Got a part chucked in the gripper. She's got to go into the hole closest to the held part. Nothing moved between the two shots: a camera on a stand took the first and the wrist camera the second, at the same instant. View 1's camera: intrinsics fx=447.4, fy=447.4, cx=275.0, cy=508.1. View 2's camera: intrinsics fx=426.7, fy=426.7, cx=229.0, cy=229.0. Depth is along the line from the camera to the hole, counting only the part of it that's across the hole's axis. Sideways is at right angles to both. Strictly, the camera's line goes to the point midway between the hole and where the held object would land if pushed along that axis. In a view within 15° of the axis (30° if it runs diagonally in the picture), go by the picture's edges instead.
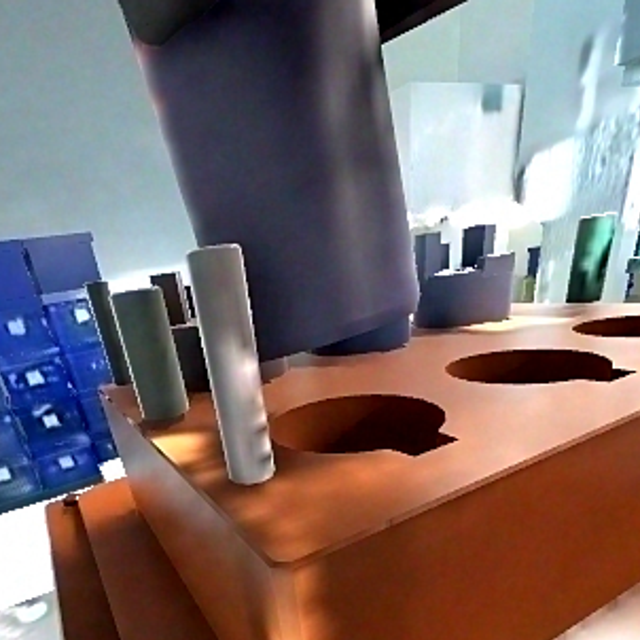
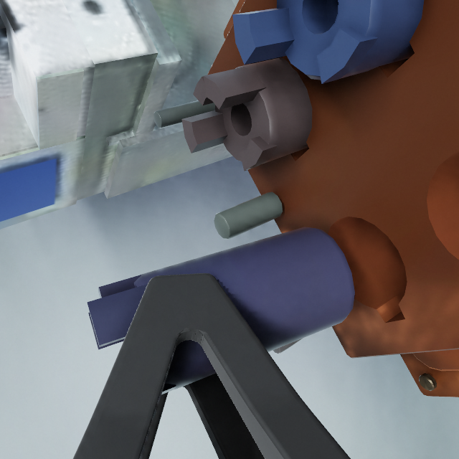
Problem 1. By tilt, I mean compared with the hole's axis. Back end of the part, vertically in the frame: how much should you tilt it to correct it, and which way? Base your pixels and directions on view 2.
9.2°, down
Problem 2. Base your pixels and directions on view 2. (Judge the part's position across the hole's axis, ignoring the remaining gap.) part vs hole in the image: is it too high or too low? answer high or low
high
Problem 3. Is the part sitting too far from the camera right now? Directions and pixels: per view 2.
Yes
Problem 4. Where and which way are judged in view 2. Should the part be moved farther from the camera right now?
No
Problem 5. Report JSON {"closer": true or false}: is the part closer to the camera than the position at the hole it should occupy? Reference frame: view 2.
{"closer": false}
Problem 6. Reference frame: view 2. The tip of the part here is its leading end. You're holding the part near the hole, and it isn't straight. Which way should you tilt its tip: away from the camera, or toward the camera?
away
